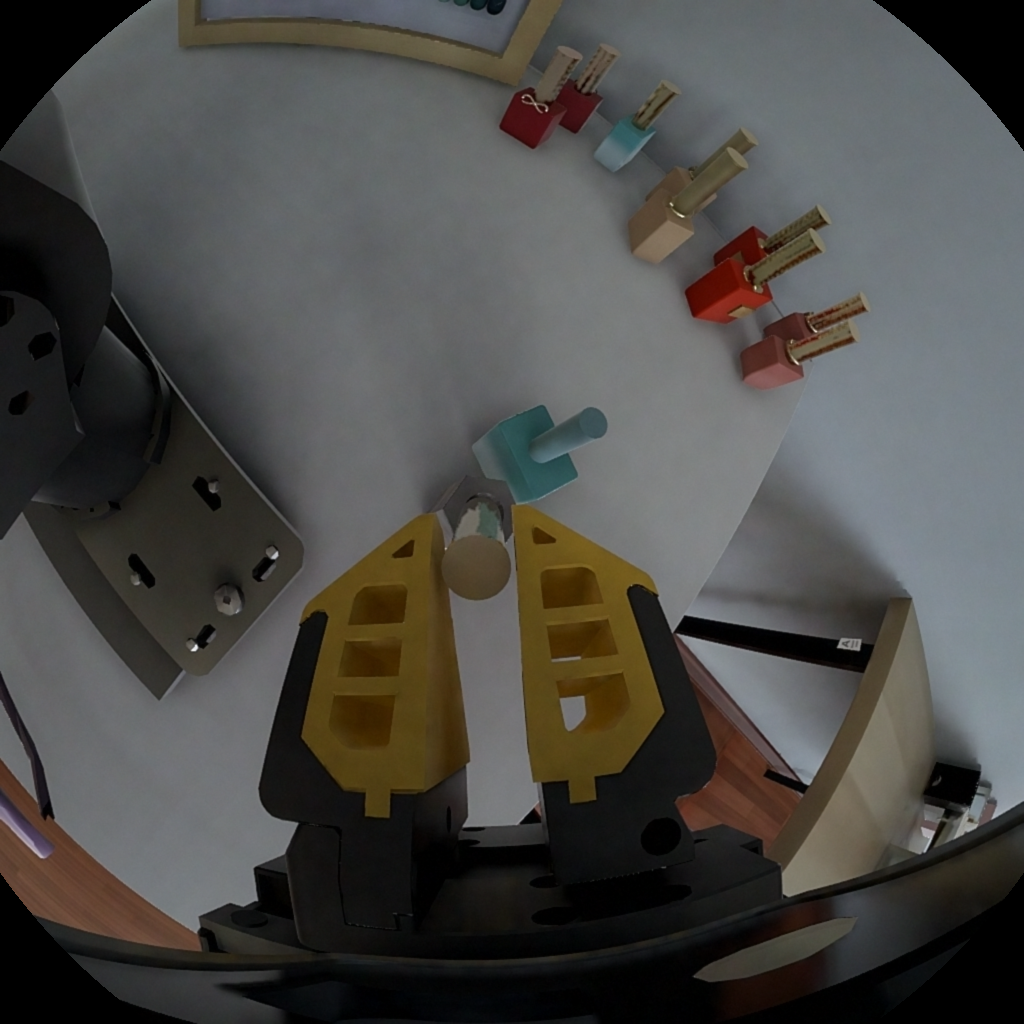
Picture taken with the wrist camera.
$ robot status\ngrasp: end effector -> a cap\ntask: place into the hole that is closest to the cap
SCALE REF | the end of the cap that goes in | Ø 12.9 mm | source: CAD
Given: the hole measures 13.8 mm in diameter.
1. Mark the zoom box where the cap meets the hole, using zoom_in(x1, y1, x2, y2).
zoom_in(380, 420, 570, 610)
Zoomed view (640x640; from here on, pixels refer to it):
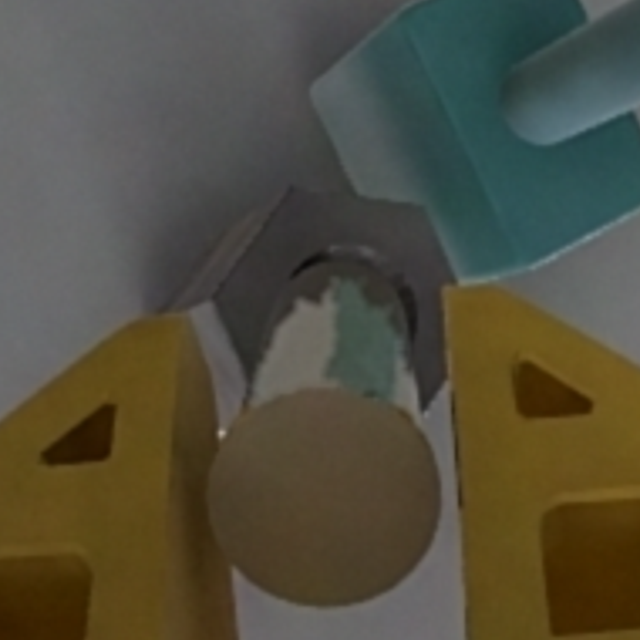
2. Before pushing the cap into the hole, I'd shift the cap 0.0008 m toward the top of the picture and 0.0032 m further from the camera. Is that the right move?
No. Tilt the cap's back end 13° toward the top of the picture and 21° further from the camera, pivoting on its leading end. Then make that move, and slide it straight in.
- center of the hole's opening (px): (349, 316)
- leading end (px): (338, 328)
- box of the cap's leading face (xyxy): [270, 261, 405, 393]
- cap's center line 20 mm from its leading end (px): (333, 389)
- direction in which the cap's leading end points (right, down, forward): [-0.05, -0.23, 0.97]
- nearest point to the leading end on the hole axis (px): (368, 311)
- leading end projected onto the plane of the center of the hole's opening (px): (320, 332)
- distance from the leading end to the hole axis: 0.0033 m
